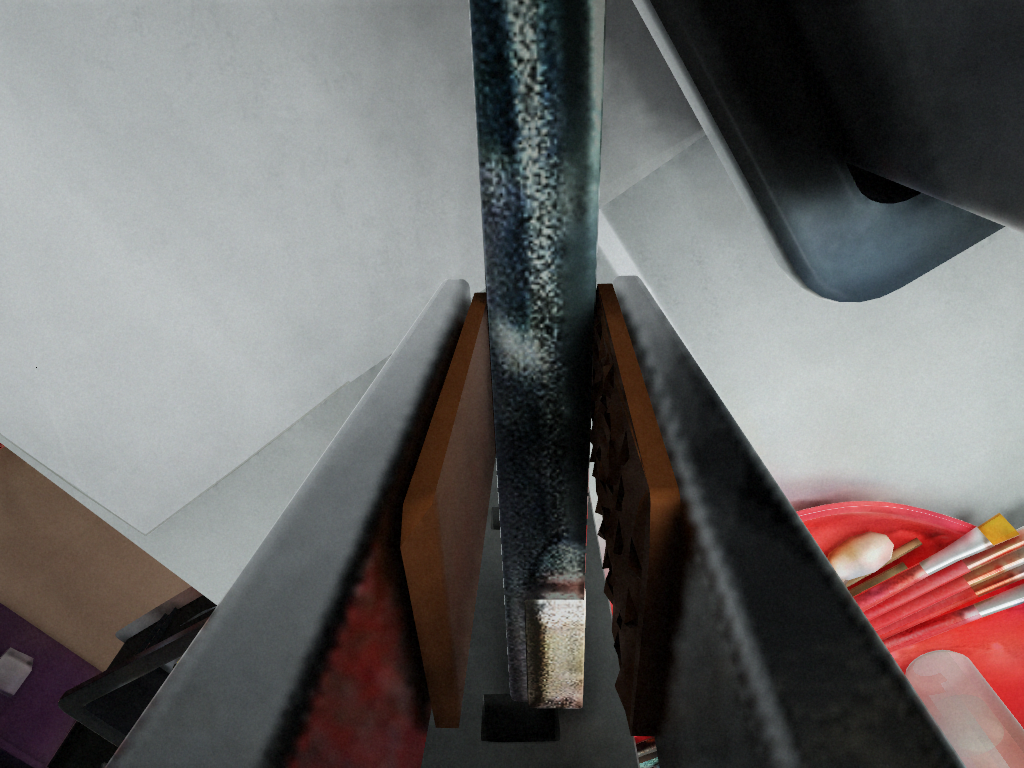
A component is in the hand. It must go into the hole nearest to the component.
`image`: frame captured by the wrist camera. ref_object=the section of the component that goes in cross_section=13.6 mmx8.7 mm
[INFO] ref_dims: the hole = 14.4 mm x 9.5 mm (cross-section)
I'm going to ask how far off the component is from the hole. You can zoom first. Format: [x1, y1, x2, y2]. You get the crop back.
[420, 478, 710, 768]
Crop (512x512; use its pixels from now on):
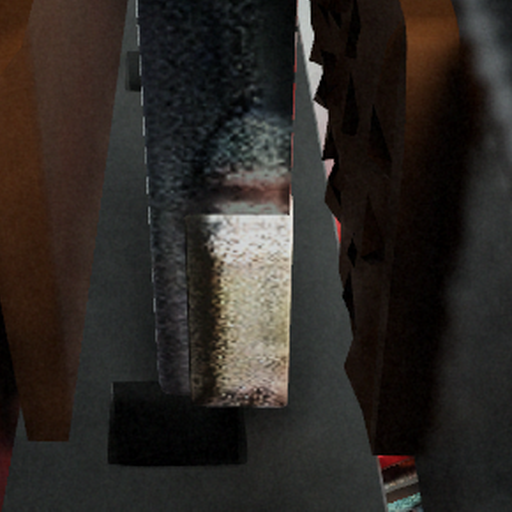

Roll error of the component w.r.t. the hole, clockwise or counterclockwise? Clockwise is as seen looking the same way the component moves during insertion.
Clockwise

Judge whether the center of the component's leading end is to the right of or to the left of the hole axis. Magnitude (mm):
5.3 mm right

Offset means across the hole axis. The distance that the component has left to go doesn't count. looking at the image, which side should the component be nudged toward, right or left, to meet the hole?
left

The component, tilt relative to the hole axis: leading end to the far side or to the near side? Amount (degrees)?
0°

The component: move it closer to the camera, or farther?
Closer

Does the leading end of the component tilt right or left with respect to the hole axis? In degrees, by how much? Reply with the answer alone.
0°

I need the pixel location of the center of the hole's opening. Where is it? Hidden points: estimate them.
(177, 421)

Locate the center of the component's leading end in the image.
(224, 375)

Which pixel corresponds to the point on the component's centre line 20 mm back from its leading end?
(223, 245)

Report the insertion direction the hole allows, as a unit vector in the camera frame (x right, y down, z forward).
[0.03, 0.88, 0.46]

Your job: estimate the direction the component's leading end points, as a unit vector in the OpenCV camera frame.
[0.03, 0.89, 0.46]

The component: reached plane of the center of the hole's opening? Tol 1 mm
Yes

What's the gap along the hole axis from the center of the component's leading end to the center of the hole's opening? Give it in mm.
0.6 mm

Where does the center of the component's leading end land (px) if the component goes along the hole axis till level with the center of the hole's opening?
(224, 378)
